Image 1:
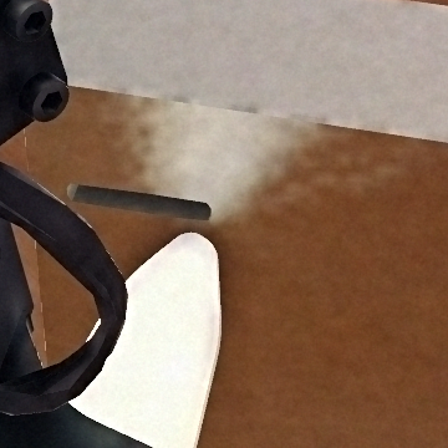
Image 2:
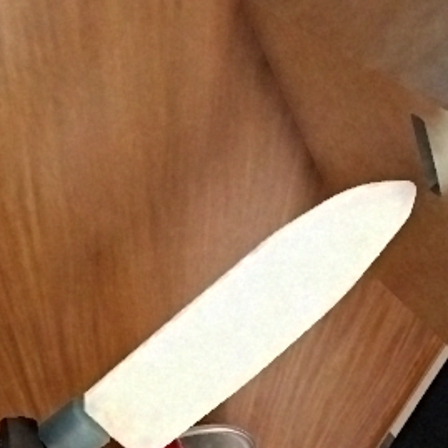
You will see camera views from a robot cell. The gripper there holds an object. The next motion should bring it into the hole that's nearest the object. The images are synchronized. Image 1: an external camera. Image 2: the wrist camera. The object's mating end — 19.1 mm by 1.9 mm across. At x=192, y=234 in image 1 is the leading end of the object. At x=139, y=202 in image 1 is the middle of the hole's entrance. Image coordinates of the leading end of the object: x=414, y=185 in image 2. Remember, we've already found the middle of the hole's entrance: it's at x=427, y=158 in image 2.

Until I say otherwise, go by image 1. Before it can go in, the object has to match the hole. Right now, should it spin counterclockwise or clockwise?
clockwise
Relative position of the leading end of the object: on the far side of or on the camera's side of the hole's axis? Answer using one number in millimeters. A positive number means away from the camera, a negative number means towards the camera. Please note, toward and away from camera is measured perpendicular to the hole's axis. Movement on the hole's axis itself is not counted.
0.4
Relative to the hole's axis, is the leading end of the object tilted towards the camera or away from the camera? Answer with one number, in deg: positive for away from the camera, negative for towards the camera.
0
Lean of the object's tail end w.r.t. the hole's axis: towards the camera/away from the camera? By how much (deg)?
0°
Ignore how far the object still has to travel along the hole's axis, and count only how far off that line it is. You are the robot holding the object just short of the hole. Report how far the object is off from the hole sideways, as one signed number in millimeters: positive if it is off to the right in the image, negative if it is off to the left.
+8.6 mm
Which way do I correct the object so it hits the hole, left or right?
left
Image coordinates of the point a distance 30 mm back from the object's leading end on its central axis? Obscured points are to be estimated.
x=134, y=386
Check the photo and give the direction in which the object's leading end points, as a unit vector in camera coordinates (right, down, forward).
[0.23, -0.67, 0.71]
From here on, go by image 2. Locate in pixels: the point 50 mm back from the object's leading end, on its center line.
x=211, y=341
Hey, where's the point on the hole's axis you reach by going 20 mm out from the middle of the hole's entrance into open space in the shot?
x=331, y=232
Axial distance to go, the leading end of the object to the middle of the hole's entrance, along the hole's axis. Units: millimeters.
1.8 mm
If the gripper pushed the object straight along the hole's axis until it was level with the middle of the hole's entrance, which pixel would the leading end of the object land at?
x=423, y=179
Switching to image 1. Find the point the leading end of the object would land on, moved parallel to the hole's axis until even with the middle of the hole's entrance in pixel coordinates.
x=195, y=225
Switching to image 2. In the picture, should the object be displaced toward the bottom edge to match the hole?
No
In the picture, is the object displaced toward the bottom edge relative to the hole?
Yes
